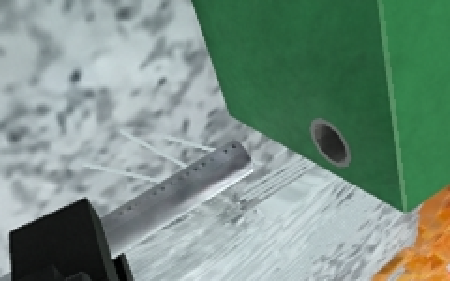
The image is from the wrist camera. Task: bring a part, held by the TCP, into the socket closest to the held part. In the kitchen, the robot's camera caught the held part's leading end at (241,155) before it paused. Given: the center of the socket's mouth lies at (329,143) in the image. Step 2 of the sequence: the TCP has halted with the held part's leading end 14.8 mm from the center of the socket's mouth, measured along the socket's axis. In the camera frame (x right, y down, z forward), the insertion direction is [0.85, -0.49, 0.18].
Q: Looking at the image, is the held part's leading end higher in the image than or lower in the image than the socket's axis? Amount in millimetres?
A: higher, 6.9 mm
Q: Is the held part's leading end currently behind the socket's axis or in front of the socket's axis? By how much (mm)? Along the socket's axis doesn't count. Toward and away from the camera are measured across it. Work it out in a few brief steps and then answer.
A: Leading end at (241,155), socket at (329,143)
Gap along the axis ≈ 14.8 mm
Pushed straight in, it lands at (299,121)
Its miss has a component of 13.3 px away from the viewer
Scale that way ≈ 2.37 px/mm
Offset = 13.3 / 2.37 = 5.6 mm
Answer: behind, 5.6 mm
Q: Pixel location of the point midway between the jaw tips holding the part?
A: (68,237)
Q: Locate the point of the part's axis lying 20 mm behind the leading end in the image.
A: (159,205)
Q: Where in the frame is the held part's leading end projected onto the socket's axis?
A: (268,180)
